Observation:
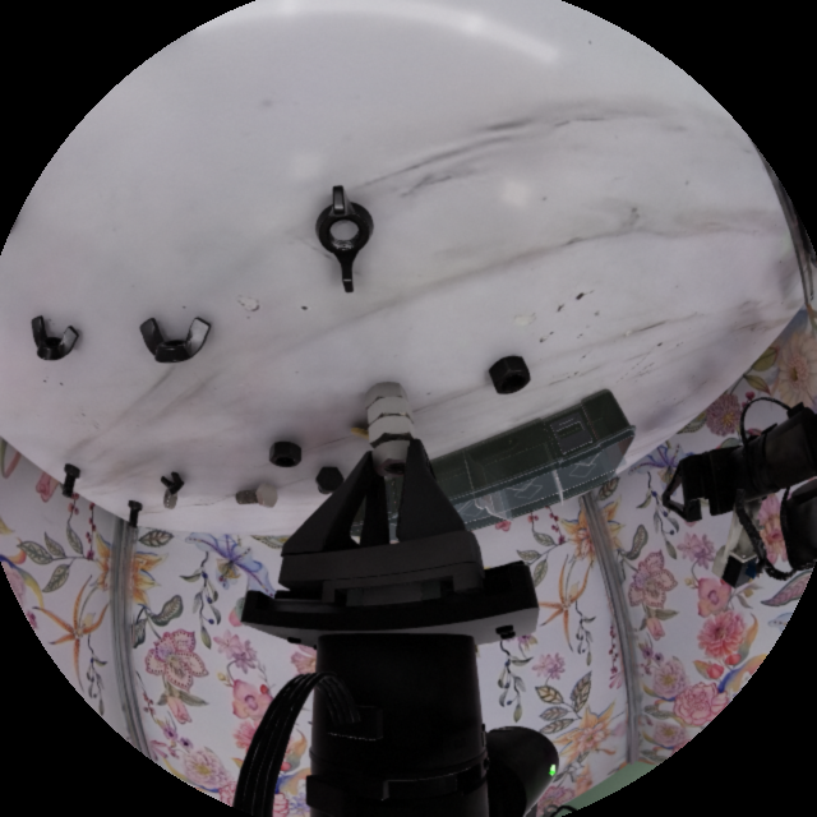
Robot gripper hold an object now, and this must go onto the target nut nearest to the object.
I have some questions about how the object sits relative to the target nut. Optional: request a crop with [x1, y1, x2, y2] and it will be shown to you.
[330, 360, 460, 490]
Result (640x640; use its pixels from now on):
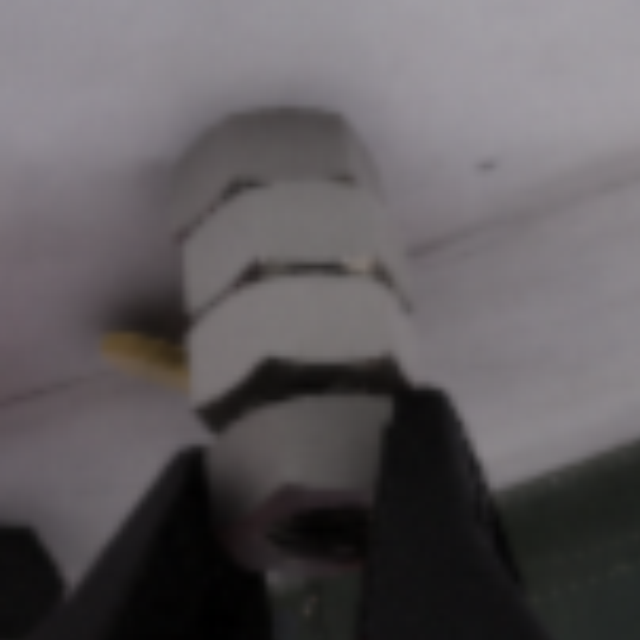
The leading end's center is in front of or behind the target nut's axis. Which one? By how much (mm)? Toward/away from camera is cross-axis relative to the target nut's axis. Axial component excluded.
2.9 mm behind
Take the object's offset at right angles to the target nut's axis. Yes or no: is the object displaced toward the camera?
No
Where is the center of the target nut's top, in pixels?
[315, 416]
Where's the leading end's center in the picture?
[317, 440]
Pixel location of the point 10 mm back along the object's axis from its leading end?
[328, 521]
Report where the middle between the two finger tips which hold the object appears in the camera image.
[323, 465]
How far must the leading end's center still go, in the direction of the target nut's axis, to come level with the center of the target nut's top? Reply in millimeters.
1.6 mm
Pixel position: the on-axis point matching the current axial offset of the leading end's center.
[317, 429]
